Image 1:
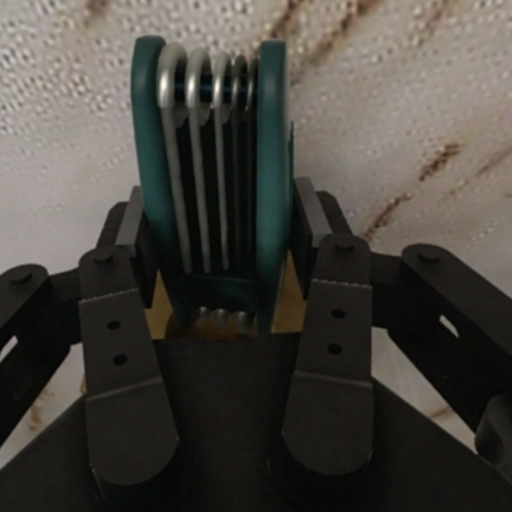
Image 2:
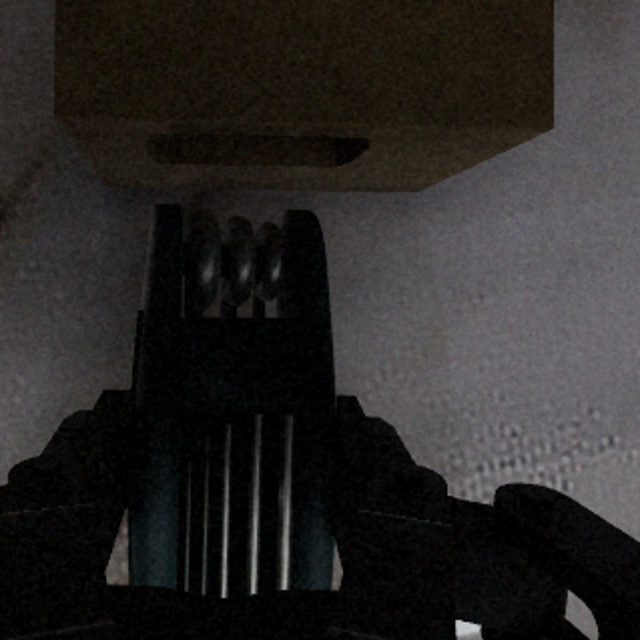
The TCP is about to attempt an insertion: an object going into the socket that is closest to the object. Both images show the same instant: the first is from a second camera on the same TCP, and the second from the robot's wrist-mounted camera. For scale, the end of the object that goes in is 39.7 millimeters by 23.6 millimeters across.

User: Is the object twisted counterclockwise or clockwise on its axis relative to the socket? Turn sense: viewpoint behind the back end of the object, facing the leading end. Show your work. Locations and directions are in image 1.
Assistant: Across its leading end, its midline runs from x=185, y=315 to x=272, y=325
Matched to the socket, that would run from x=184, y=320 to x=272, y=320
So it's rolled about 8° clockwise
So: Clockwise

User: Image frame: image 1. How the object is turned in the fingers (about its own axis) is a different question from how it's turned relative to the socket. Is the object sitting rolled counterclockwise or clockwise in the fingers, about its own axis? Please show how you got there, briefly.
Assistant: Across its leading end, its midline runs from x=185, y=315 to x=272, y=325
Square in the fingers, that would run from x=184, y=322 to x=272, y=318
So it's rolled about 12° clockwise
So: Clockwise

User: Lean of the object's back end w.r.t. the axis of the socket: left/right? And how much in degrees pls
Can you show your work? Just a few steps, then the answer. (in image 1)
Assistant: Leading end at x=228, y=320
50 mm back along its center line: x=222, y=231
If it were straight, that would be at x=220, y=230
The difference has a component of 1.5 px right
At about 3.15 px/mm, that's 1.5 / 3.15 = 0.5 mm
Its back end leans asin(0.5 / 50) = 1° that way, so its leading end points left
So: Right, 1°
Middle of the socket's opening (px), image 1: x=219, y=338
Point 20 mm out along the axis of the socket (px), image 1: x=215, y=310
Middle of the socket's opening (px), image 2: x=255, y=151
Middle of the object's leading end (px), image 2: x=234, y=207
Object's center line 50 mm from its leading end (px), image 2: x=230, y=442
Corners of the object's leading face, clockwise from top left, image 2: x=156, y=199, x=320, y=207, x=303, y=214, x=151, y=207
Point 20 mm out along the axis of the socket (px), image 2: x=254, y=245
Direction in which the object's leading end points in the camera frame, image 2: [0.02, -1.00, 0.03]
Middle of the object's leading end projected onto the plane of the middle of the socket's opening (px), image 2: x=234, y=152
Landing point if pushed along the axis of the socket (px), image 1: x=229, y=337

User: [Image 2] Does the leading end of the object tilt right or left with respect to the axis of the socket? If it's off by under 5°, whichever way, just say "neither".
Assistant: neither

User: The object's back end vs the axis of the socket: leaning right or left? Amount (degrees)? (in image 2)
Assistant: Left, 1°
